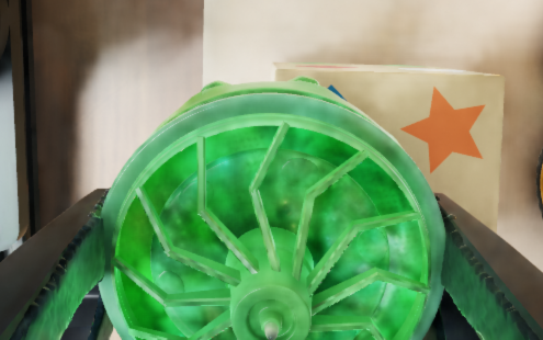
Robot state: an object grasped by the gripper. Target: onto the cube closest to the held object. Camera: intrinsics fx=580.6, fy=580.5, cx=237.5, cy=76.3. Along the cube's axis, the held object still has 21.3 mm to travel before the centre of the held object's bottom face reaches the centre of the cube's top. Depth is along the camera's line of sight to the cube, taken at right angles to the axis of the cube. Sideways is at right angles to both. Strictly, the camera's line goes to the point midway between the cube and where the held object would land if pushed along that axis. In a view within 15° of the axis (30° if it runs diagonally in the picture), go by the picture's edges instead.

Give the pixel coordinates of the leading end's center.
(267, 204)
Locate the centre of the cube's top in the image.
(385, 186)
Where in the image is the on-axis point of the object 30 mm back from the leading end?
(270, 301)
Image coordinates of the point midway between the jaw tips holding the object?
(268, 218)
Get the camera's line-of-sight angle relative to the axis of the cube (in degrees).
18°
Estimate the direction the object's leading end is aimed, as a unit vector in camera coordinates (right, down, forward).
[0.04, -0.21, 0.98]
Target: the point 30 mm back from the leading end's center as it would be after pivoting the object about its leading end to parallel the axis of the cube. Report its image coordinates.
(270, 269)
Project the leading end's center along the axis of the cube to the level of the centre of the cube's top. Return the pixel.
(266, 176)
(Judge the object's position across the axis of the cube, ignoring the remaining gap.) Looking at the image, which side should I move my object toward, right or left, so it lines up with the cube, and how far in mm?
Right, 23 mm
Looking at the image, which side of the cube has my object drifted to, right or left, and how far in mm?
Left, 23 mm
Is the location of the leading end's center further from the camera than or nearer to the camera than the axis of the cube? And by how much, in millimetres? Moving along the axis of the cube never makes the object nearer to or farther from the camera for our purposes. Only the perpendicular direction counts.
Nearer, 13 mm
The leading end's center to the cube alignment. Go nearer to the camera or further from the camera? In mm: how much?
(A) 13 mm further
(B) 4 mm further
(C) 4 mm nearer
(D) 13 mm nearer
A
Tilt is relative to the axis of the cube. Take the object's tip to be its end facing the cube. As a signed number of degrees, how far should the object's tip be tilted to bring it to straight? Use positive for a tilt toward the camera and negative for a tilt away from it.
-8°
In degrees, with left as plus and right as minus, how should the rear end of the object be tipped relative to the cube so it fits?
-3°
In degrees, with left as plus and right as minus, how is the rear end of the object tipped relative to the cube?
+3°
